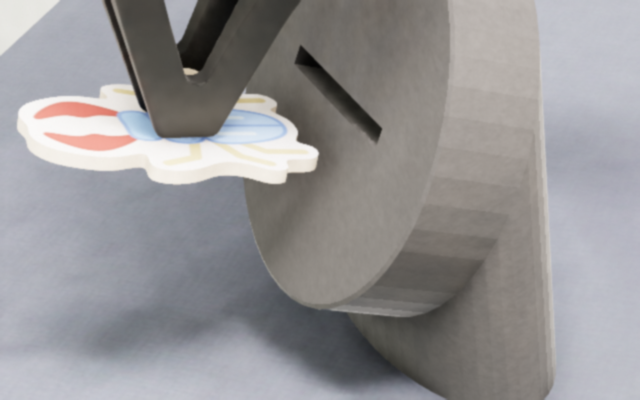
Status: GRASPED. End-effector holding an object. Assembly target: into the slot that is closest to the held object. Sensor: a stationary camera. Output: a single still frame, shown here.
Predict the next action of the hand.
Tilt the object's tail end 8° up in the image and 3° toward the camera, pivoting on its leading end. Move the object 10.1 mm up in the image and 9.5 mm toward the camera. Then guide it straight in.

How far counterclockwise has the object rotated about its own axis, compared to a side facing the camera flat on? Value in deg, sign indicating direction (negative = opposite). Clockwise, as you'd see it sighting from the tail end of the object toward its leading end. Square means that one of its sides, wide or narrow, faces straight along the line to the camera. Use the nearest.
-25

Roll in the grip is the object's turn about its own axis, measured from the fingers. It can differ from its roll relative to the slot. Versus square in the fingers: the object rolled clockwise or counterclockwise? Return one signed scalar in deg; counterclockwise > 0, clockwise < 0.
0

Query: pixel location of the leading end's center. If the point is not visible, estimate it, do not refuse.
[294, 131]

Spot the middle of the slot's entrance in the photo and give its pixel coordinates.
[336, 94]

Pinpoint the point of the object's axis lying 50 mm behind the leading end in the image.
[93, 132]

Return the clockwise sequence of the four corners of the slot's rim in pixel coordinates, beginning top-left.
[300, 44], [382, 128], [375, 149], [294, 64]

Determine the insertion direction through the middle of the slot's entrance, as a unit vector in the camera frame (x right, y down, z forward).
[0.88, 0.11, 0.47]

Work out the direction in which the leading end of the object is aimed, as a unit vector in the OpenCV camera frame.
[0.91, -0.02, 0.41]

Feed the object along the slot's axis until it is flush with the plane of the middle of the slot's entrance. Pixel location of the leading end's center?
[311, 134]

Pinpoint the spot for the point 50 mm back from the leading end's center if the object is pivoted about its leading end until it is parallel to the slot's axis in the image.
[100, 103]
